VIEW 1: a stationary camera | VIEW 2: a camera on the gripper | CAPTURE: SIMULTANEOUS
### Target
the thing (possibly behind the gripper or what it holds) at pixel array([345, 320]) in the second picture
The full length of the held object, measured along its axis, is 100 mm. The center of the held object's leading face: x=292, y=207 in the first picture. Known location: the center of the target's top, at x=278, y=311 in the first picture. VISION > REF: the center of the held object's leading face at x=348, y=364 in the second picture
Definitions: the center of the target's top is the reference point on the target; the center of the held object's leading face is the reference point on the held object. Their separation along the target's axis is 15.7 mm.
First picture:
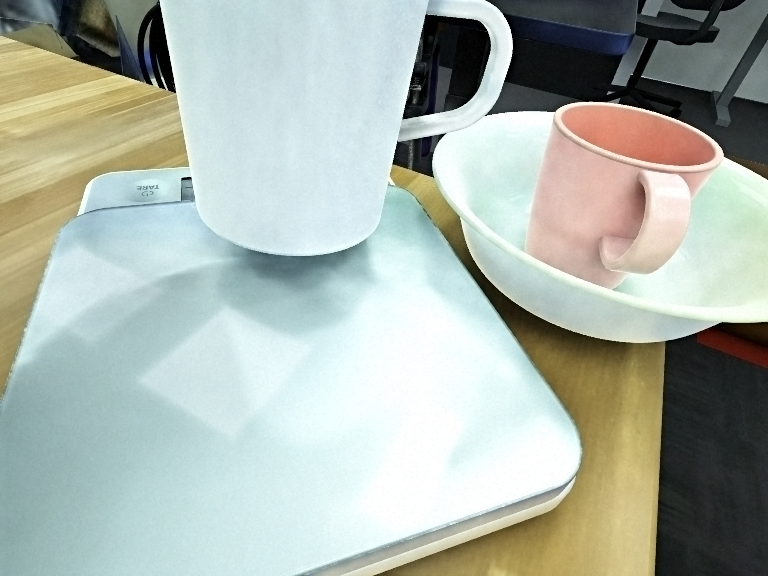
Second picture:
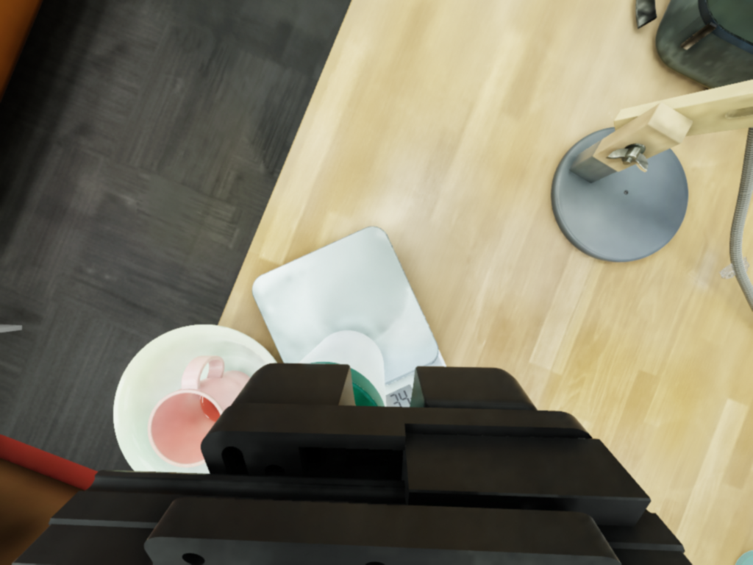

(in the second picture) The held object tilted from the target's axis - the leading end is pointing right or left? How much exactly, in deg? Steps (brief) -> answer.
Leading end at x=348, y=364
10 mm back along its center line: x=346, y=369
If it were straight, that would be at x=347, y=368
The difference has a component of 0.7 px left
At about 1.13 px/mm, that's 0.7 / 1.13 = 0.6 mm
Its back end leans asin(0.6 / 10) = 3° that way, so its leading end points right
So: Right, 3°
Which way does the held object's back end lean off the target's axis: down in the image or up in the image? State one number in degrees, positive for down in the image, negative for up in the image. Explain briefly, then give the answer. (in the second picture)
Leading end at x=348, y=364
10 mm back along its center line: x=346, y=369
If it were straight, that would be at x=347, y=368
The difference has a component of 0.8 px down in the image
At about 1.13 px/mm, that's 0.8 / 1.13 = 0.7 mm
Its back end leans asin(0.7 / 10) = 4° that way, so its leading end points up in the image
So: +4
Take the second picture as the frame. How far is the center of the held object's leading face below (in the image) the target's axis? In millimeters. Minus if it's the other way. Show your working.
Leading end at x=348, y=364, target at x=345, y=320
Gap along the axis ≈ 15.7 mm
Pushed straight on, it lands at x=350, y=359
Its miss has a component of 38.6 px down in the image
Scale that way ≈ 1.0 px/mm
Offset = 38.6 / 1.0 = 38.6 mm
So: +38.6
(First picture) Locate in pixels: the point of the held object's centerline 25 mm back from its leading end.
x=294, y=141
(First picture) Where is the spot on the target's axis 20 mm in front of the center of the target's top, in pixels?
x=273, y=264
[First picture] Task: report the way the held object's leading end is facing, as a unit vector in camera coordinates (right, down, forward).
[-0.15, 0.77, 0.62]
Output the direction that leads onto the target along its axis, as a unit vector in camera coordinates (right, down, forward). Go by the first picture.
[-0.09, 0.73, 0.67]
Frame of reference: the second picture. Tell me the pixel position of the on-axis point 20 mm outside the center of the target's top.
x=343, y=324
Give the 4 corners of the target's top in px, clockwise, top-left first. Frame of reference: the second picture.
x=245, y=281, x=380, y=220, x=444, y=359, x=310, y=422
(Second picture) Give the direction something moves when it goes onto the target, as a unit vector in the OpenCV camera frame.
[-0.02, 0.01, 1.00]
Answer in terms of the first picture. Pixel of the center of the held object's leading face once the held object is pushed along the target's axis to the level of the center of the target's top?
x=294, y=241
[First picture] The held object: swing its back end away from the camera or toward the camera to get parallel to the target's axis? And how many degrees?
Toward, 3°
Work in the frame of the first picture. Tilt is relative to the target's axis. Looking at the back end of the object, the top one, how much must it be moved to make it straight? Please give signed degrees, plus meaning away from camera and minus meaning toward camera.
-3°
